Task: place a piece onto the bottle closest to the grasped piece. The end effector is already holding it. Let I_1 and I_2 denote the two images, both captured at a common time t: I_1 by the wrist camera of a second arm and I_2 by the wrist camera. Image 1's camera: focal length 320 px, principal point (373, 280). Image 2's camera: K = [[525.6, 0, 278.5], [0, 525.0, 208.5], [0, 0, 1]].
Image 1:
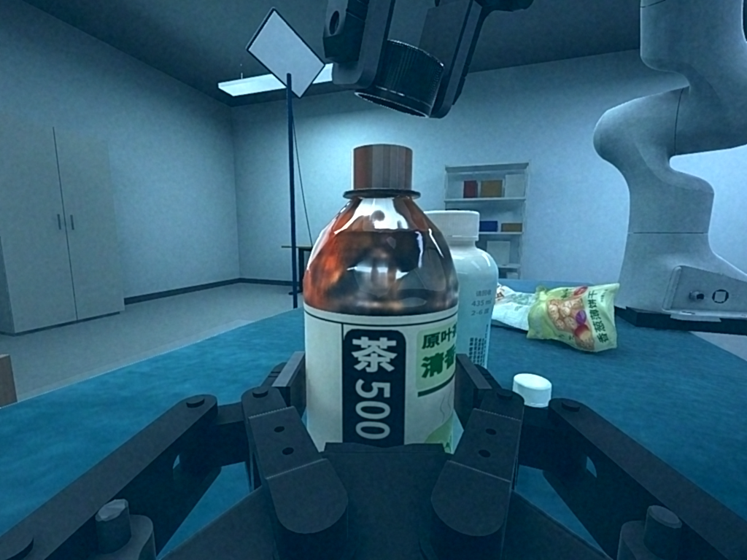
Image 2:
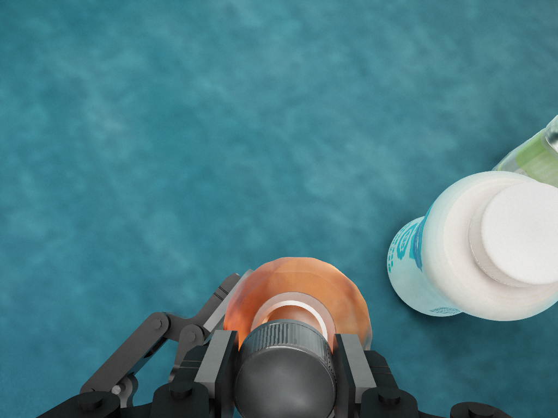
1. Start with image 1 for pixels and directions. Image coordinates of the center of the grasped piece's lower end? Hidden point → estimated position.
(391, 105)

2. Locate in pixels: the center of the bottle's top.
(381, 152)

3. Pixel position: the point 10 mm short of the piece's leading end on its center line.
(400, 76)

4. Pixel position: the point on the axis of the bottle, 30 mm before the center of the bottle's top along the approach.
(382, 73)

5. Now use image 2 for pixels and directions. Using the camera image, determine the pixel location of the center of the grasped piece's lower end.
(285, 363)

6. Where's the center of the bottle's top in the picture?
(290, 337)

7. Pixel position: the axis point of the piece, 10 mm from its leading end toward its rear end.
(284, 380)

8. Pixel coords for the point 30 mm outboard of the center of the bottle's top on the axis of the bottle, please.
(285, 343)

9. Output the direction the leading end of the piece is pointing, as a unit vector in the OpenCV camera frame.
[0.02, -0.21, 0.98]

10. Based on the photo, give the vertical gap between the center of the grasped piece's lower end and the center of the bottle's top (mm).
15.6

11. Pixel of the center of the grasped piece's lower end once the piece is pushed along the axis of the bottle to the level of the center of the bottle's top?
(287, 358)

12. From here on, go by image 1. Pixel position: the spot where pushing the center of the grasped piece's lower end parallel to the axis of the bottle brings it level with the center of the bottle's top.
(391, 148)

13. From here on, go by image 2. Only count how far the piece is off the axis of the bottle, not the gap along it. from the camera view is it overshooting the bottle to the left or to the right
to the left

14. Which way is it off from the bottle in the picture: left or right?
Left

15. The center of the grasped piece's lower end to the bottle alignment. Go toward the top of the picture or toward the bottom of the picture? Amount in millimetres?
6.9 mm up

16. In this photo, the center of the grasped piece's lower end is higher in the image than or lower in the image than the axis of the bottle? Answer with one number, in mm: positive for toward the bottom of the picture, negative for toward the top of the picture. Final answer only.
+6.9

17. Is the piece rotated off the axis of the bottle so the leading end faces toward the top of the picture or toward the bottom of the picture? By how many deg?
22° up

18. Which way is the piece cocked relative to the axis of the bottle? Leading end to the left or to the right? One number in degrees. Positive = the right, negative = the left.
-2

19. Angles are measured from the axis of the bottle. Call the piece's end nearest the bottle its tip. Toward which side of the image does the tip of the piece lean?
Left

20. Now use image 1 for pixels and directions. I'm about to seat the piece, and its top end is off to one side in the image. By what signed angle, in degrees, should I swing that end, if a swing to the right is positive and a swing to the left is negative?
-16°

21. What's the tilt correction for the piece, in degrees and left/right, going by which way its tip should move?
16° right
